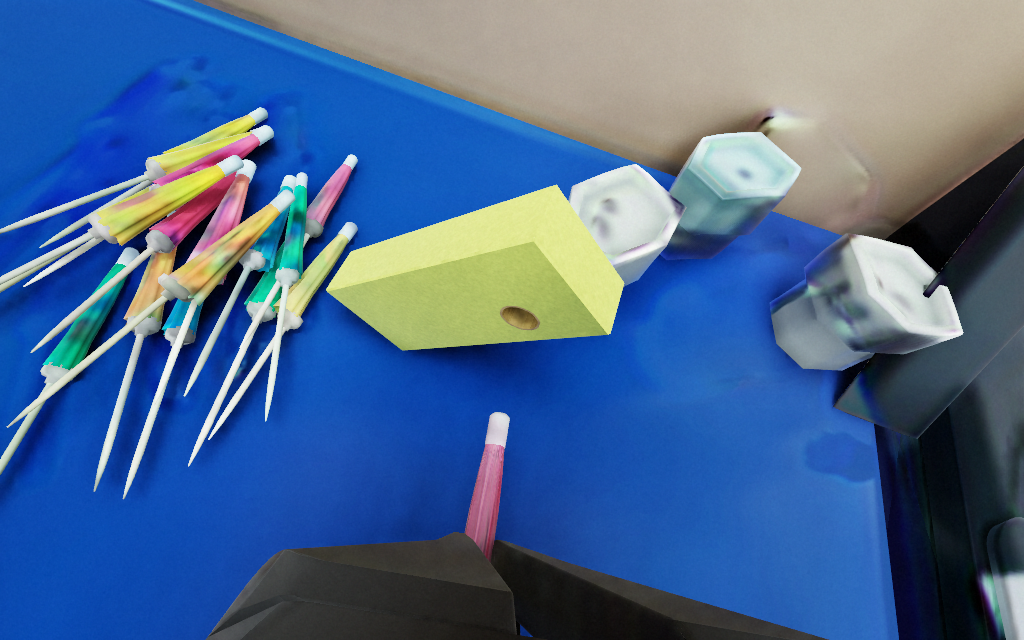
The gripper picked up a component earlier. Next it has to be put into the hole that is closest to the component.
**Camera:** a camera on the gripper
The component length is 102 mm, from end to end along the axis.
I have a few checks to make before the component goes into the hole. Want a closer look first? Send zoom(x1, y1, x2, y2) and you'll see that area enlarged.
zoom(370, 240, 700, 570)
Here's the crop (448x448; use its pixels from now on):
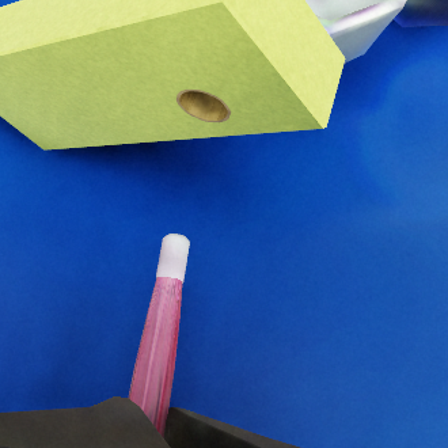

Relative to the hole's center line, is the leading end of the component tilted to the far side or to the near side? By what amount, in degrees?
Near side, 2°
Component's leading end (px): (177, 235)

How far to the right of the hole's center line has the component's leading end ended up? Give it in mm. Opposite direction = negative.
4

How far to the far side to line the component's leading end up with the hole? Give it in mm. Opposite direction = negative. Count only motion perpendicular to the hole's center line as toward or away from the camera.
3

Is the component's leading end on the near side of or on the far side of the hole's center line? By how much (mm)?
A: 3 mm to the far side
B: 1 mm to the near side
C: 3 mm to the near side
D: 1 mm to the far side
C
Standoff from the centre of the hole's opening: 29 mm
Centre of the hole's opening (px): (203, 106)

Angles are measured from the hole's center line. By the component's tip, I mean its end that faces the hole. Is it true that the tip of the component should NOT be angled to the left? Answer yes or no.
yes

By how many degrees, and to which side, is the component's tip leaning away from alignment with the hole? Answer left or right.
10 degrees, left
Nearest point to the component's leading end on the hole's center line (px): (154, 231)
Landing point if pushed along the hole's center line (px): (224, 107)
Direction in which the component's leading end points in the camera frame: [0.16, -0.87, 0.46]
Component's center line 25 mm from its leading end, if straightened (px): (126, 372)
